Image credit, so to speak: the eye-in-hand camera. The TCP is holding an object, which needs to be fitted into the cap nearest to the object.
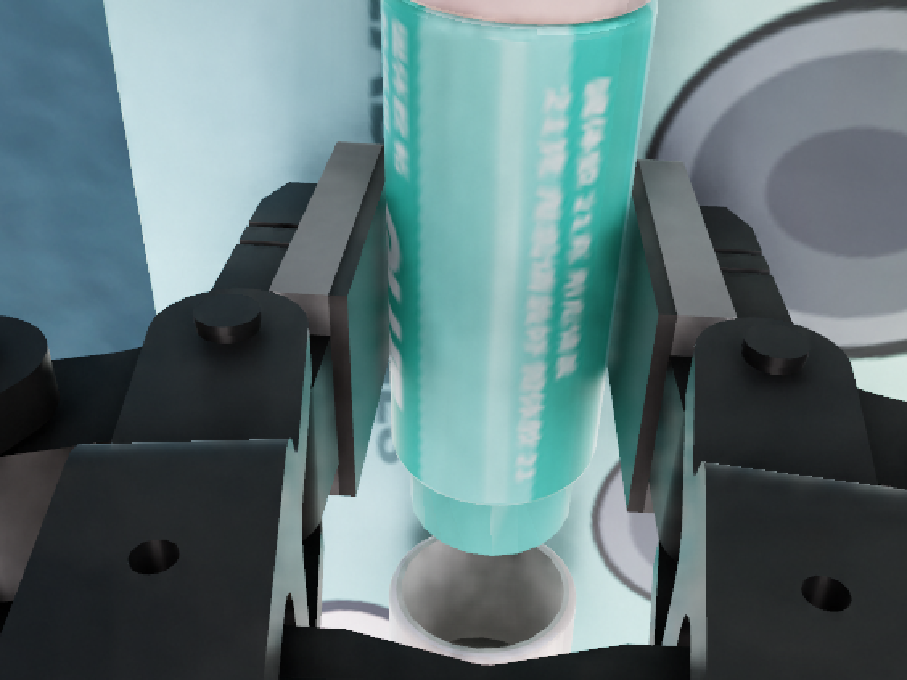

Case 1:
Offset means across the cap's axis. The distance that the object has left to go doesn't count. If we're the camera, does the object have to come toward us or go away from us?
toward us
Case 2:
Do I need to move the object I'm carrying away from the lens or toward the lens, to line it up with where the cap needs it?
I need to move it toward the lens.
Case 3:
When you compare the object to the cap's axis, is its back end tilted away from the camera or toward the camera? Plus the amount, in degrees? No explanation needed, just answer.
toward, 4°
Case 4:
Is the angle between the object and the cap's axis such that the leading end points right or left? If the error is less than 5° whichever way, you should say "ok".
ok
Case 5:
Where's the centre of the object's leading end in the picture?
(490, 496)
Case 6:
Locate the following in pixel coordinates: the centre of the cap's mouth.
(483, 586)
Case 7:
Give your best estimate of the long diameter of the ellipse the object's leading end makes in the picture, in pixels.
159 px
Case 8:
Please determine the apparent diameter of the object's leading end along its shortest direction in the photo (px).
111 px
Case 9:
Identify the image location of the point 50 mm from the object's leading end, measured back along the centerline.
(511, 140)
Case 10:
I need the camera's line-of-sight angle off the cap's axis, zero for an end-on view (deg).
45°
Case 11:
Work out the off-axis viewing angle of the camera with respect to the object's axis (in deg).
46°
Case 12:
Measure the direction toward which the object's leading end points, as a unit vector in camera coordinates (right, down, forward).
[-0.05, 0.78, 0.62]
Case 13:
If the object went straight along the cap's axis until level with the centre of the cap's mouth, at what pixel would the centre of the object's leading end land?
(487, 573)
